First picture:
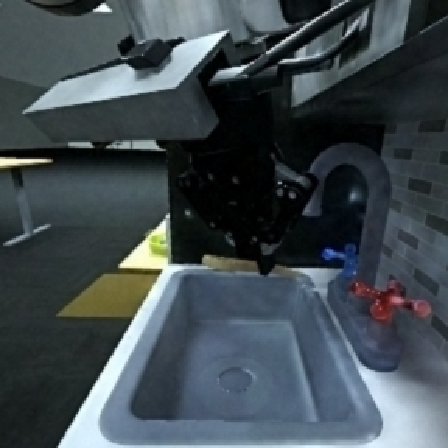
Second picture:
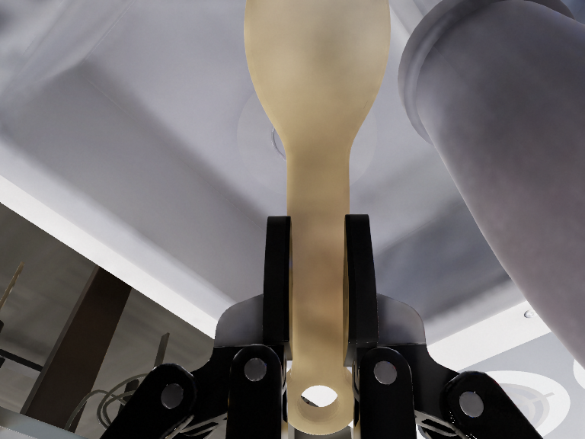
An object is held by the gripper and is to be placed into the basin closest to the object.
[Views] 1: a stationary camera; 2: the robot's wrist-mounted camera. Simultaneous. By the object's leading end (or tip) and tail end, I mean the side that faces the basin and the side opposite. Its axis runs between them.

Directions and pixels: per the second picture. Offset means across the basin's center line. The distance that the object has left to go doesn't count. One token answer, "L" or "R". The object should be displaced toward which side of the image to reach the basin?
L
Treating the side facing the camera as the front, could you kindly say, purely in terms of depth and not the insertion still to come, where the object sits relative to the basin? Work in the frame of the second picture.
In front of it
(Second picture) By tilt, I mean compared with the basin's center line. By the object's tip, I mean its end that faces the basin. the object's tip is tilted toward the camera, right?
no
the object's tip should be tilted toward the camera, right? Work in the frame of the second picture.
yes
